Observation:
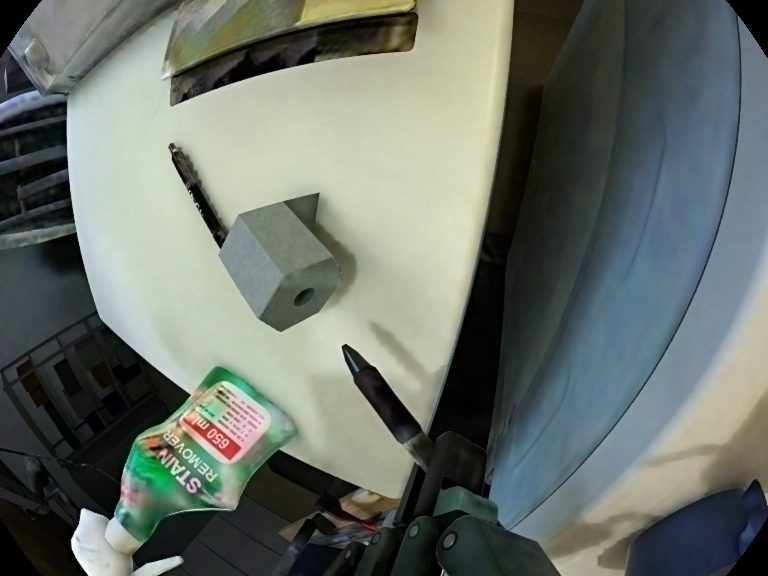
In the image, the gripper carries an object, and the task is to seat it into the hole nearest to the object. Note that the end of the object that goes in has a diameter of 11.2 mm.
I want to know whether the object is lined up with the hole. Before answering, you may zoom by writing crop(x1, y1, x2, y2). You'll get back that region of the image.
crop(250, 220, 440, 410)
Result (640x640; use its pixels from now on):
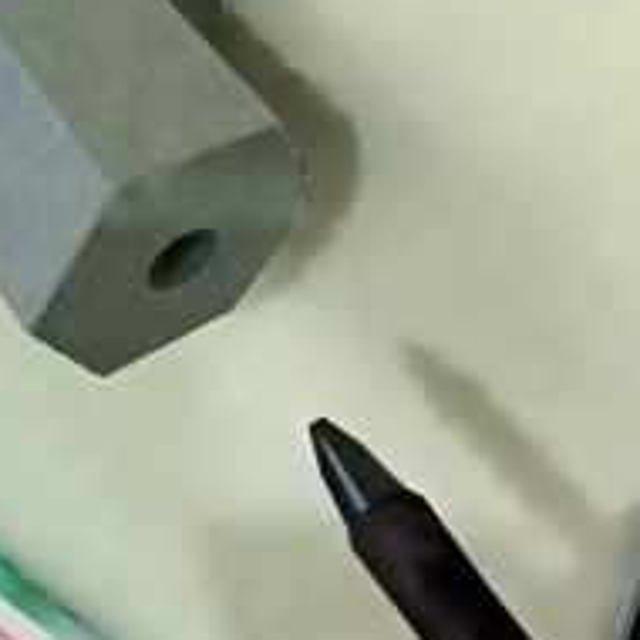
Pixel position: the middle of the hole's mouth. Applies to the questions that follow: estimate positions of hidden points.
[182, 260]
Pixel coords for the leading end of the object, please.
[316, 423]
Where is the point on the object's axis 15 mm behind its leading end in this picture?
[381, 515]
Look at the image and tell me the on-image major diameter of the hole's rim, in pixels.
84
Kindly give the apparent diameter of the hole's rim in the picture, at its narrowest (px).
39
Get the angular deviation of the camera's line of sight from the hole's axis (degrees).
63
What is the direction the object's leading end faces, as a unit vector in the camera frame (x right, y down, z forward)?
[-0.58, -0.70, 0.41]
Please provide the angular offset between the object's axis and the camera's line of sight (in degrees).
70
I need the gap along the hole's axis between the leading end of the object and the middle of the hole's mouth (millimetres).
30.2
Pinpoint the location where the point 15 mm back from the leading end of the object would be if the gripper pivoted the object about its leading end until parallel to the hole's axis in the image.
[392, 510]
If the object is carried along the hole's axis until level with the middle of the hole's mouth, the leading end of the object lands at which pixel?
[182, 260]
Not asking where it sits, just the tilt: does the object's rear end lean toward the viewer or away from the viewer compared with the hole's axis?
toward
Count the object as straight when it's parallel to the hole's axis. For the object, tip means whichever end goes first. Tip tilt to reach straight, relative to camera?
4° toward the camera.
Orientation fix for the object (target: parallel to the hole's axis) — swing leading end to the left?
yes
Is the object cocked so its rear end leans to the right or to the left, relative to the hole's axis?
left
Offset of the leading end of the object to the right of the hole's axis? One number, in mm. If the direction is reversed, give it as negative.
-0.1
